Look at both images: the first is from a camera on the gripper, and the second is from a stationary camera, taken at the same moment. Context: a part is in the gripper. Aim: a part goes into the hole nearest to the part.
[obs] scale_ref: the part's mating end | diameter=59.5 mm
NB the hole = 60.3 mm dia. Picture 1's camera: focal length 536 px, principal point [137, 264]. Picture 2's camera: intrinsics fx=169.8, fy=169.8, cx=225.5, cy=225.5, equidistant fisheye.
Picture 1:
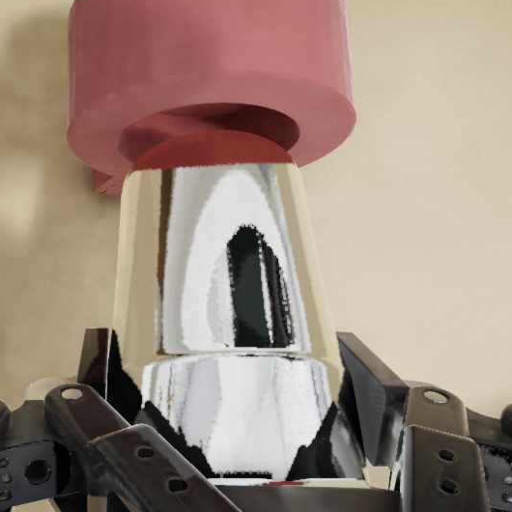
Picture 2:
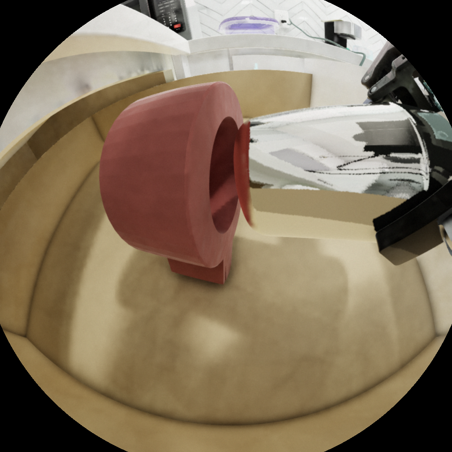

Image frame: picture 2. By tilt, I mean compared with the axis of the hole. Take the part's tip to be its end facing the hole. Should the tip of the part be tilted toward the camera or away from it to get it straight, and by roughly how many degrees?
Toward the camera, 10°
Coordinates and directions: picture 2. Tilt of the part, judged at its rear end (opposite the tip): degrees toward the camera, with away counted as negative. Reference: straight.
10°
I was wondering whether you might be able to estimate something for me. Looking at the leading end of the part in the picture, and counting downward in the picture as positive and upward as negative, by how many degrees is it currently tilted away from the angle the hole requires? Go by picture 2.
+11°
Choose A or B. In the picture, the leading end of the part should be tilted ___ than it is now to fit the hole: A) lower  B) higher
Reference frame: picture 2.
B
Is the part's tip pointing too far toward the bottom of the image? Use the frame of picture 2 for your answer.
Yes
